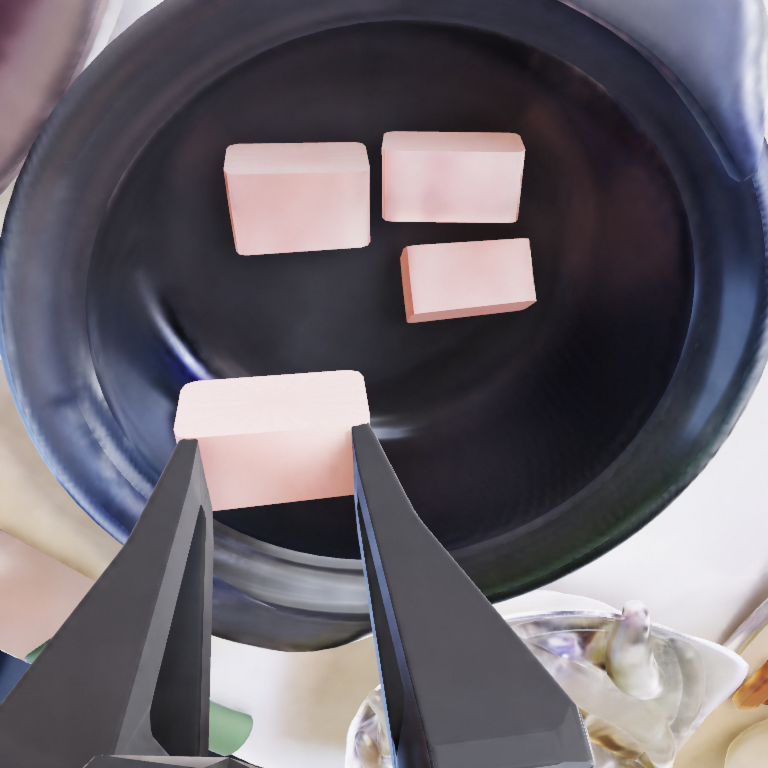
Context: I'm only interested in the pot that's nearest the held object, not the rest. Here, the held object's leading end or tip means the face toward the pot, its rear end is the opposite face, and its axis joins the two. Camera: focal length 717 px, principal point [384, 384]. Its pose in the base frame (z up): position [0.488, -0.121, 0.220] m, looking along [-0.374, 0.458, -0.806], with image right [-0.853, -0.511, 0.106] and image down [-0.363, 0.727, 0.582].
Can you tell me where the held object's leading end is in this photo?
[277, 411]
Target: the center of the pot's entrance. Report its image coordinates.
[398, 375]
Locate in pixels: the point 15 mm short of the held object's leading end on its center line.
[278, 455]
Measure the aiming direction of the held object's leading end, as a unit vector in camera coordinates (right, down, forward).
[-0.12, -0.59, 0.80]
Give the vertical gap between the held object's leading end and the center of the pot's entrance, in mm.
10.9 mm
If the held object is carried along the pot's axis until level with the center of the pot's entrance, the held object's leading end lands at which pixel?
[278, 383]
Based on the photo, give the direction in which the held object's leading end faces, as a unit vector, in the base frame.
[0.02, 0.00, -1.00]
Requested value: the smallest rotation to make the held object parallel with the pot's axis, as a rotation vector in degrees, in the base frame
[0, 1, 0]
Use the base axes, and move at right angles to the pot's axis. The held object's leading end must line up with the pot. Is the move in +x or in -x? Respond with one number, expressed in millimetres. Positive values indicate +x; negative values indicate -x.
-24.5
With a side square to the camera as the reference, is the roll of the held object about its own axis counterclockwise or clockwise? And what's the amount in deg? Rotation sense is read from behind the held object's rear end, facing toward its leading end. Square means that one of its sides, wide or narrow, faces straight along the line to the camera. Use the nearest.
counterclockwise, 6°
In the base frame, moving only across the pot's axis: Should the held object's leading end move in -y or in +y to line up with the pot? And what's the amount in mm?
-y, 15.0 mm
